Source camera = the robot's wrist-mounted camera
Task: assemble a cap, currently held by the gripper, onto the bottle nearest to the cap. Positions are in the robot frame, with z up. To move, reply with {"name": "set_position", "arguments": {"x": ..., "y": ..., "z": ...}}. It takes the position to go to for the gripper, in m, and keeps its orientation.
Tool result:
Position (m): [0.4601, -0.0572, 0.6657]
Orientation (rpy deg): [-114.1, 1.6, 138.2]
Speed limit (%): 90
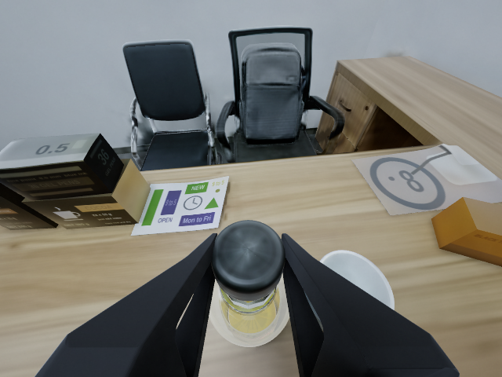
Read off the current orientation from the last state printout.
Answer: [-114.1, 1.6, 138.2]

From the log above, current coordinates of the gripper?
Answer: [0.4601, -0.0572, 0.6657]
